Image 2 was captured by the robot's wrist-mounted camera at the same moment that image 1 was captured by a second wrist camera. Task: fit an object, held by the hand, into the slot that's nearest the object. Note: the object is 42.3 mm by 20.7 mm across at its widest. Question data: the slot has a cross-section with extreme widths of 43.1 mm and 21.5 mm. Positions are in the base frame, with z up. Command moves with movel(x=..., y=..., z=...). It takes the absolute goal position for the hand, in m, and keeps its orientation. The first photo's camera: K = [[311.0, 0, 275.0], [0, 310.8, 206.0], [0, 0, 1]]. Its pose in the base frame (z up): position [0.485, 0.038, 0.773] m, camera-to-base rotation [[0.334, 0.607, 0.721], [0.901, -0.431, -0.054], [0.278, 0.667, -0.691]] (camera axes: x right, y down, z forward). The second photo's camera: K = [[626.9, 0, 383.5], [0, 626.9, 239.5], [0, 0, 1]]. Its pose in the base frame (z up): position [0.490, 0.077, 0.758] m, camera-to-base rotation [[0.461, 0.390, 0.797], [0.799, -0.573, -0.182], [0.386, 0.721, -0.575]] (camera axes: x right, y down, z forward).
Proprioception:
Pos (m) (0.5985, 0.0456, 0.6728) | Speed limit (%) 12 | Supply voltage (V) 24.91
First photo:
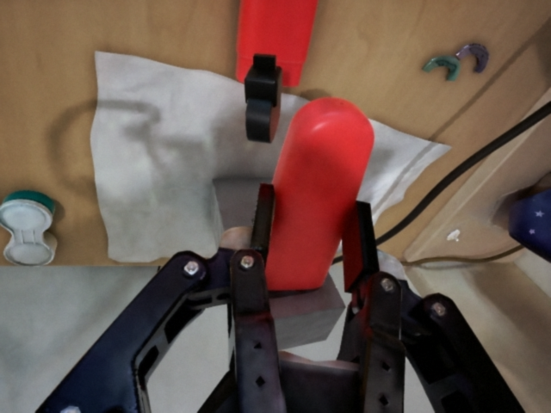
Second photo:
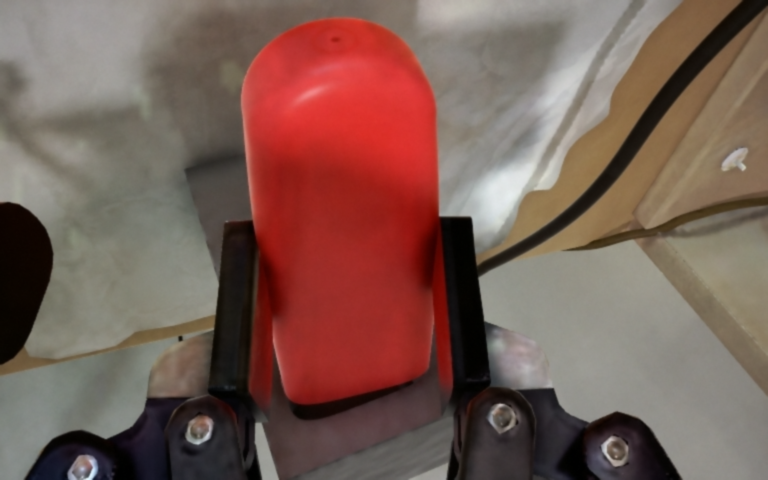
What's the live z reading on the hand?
0.6728 m
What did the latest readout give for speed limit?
12%
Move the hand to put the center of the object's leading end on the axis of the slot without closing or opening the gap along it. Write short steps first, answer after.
Now at (0.5985, 0.0456, 0.6728)
Move by (0.0000, 0.0001, 0.0002)
x: 0.5985 + 0.0000 = 0.5985
y: 0.0456 + 0.0001 = 0.0457
z: 0.6728 + 0.0002 = 0.6730
=> movel(x=0.5985, y=0.0457, z=0.6730)
